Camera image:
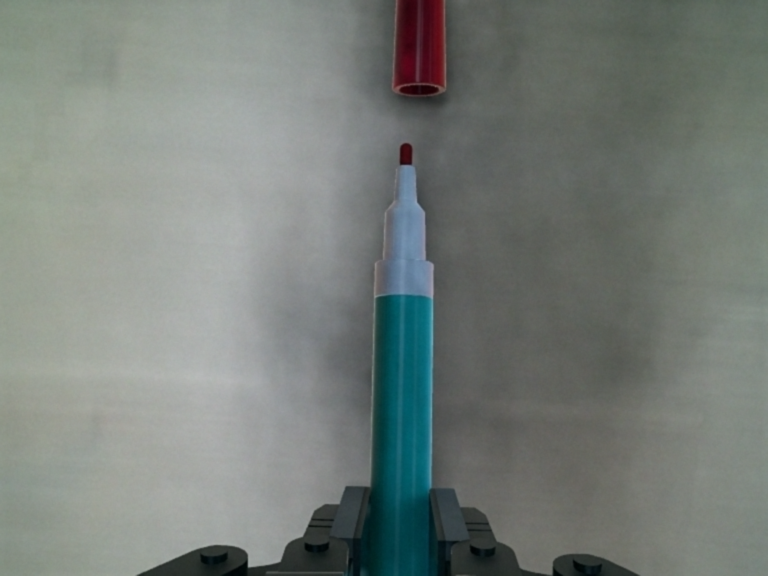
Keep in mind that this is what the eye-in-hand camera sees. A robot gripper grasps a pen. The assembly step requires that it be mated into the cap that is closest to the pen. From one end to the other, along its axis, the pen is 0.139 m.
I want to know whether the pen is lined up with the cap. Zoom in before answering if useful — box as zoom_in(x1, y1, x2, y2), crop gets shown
zoom_in(260, 20, 560, 320)
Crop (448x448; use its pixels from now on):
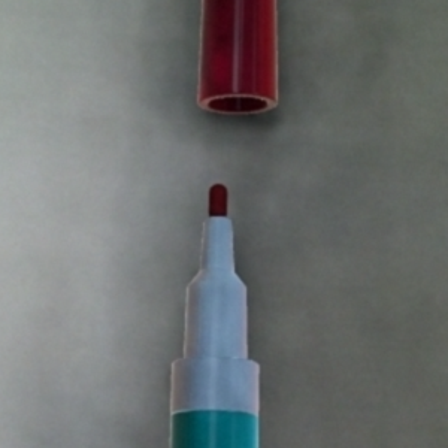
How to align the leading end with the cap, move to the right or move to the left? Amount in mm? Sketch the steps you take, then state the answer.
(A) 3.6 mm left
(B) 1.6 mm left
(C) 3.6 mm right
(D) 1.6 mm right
Leading end at [218, 184], cap at [237, 104]
Gap along the axis ≈ 20.3 mm
Pushed straight in, it lands at [220, 74]
Its miss has a component of 18.0 px to the left
Scale that way ≈ 5.05 px/mm
Offset = 18.0 / 5.05 = 3.6 mm
=> C
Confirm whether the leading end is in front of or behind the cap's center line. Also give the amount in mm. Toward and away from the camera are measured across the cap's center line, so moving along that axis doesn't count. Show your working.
Leading end at [218, 184], cap at [237, 104]
Gap along the axis ≈ 20.3 mm
Pushed straight in, it lands at [220, 74]
Its miss has a component of 29.9 px toward the viewer
Scale that way ≈ 1.37 px/mm
Offset = 29.9 / 1.37 = 21.8 mm
=> in front, 21.8 mm
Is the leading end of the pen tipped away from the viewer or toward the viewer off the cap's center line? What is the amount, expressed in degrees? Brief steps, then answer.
If it were straight, the pen would be seen about 81° from end-on
It's seen about 69° from end-on
Its back end leans 81 - 69 = 12° toward the viewer, so its leading end points away from the viewer
=> away, 12°
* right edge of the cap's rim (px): [267, 104]
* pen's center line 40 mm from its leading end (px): [214, 395]
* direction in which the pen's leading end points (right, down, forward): [0.02, -0.99, 0.14]
